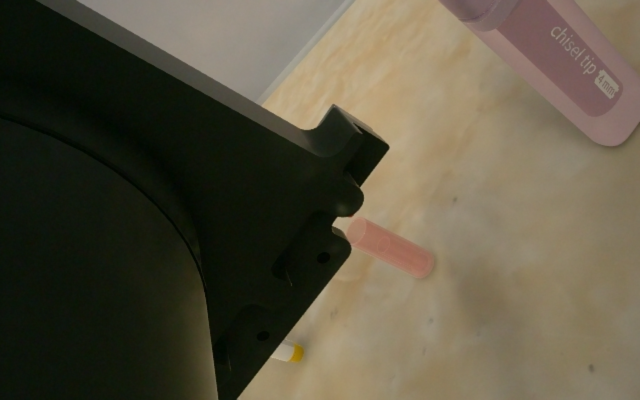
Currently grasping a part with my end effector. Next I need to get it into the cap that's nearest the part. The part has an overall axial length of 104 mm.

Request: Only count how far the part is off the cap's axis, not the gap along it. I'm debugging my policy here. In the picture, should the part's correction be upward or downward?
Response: Downward
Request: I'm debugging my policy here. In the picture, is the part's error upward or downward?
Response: Upward
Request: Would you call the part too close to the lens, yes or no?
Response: No
